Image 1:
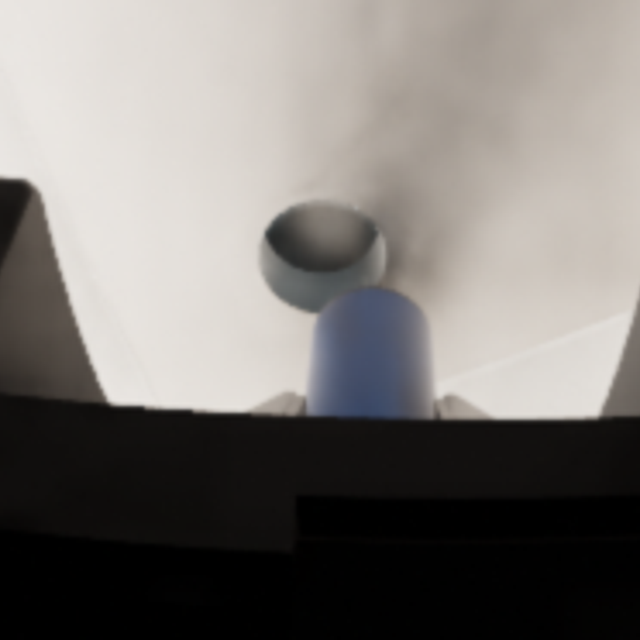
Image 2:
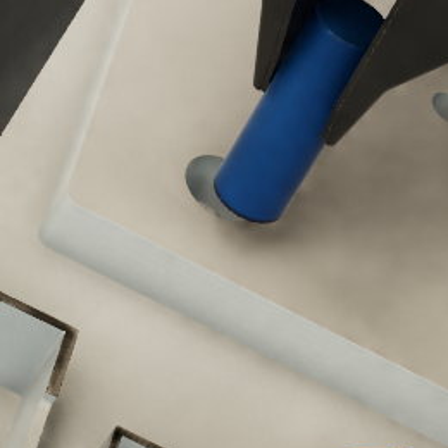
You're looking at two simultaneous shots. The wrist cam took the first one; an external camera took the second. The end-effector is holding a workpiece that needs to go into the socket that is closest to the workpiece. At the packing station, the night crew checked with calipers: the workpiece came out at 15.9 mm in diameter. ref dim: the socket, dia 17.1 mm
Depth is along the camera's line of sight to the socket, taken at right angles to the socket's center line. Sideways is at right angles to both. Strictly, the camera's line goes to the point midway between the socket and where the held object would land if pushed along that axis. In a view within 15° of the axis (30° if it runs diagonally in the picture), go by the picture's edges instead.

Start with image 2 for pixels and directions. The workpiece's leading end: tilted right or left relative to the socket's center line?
Right
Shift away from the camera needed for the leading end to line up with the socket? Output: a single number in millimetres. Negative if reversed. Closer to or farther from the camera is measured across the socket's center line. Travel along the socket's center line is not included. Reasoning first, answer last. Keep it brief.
Image 2: leading end at (248, 195), socket at (223, 187)
Image 1: leading end at (372, 338), socket at (322, 257)
Let g be the gap along the axis, d the offset away from image 2's camera, and s the offset to the right in image 2
s ≈ 5.1 mm
In image 2 it looks 1.5 mm out along the axis: 0.76 g + 0.65 d = 1.5
In image 1 it looks 11.2 mm out along the axis: 0.4 g - 0.91 d - 0.11 s = 11.2
Solving: g = 9.5 mm, d = -8.8 mm
Answer: 8.8
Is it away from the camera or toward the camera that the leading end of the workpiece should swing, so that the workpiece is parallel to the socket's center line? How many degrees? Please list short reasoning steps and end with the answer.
If it were straight, the workpiece would be seen about 50° from end-on
It's seen about 52° from end-on
Its back end leans 52 - 50 = 2° away from the camera, so its leading end points toward the camera
Answer: Away, 2°
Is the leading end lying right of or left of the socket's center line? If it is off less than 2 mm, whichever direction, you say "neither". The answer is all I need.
Right
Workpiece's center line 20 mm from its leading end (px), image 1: (370, 409)
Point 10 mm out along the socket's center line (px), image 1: (323, 288)
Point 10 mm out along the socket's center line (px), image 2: (245, 156)
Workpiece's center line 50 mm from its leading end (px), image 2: (353, 21)
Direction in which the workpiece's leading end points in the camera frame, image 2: [-0.44, 0.67, 0.60]
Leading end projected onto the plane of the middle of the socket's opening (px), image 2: (228, 224)
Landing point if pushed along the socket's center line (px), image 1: (368, 308)
